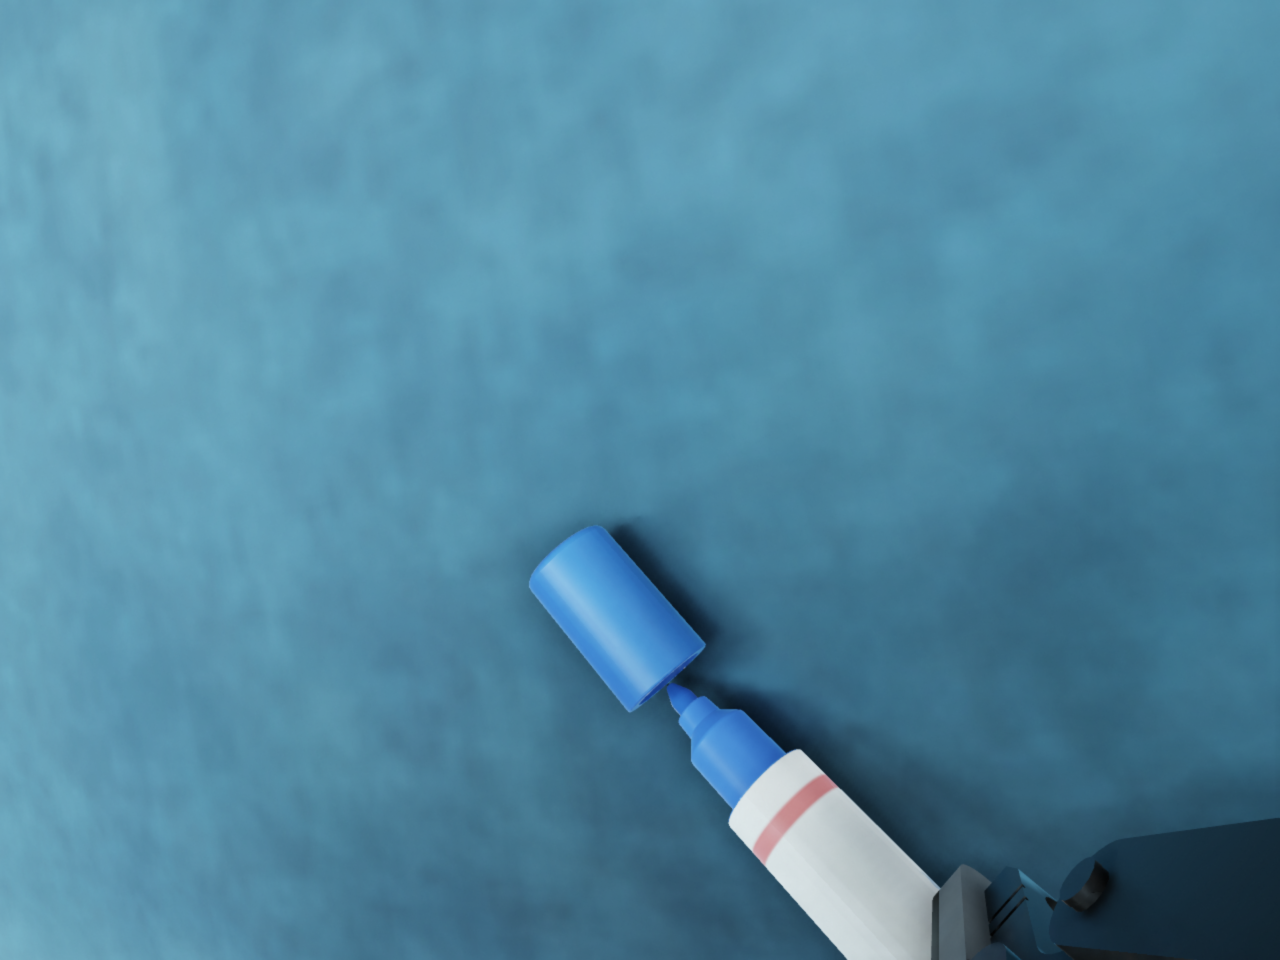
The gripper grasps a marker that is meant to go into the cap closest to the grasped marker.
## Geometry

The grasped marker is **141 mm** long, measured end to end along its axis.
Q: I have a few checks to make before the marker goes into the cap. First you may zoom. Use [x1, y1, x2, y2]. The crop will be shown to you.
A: [600, 620, 790, 810]
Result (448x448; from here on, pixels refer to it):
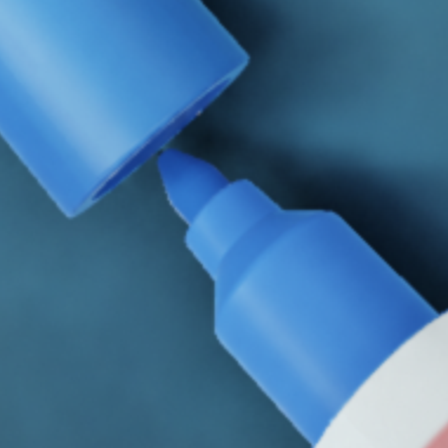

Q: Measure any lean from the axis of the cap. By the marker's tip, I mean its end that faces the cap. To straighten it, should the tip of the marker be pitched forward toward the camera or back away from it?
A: The tip should be pitched forward toward the camera.

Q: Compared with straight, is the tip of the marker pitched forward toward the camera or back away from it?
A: The tip is pitched back away from the camera.

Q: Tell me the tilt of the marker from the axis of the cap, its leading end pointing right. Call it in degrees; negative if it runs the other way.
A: -3

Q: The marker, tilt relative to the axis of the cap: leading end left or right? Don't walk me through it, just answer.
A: Left

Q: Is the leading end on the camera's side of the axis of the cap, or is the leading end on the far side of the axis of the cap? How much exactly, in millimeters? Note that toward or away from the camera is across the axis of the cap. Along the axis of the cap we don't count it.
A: Unclear from this view: somewhere between 4.0 mm to the camera's side and 9.0 mm to the far side. I'd look again from closer, or from another side.
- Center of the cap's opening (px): [161, 139]
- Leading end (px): [163, 154]
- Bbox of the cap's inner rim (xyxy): [93, 80, 227, 198]
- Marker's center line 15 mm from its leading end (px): [291, 289]

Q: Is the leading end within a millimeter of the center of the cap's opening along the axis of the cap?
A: Yes
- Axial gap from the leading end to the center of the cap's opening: 0.8 mm
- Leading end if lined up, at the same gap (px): [167, 146]
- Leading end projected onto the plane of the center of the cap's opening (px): [157, 147]
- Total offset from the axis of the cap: 4.5 mm
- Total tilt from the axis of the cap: 18°
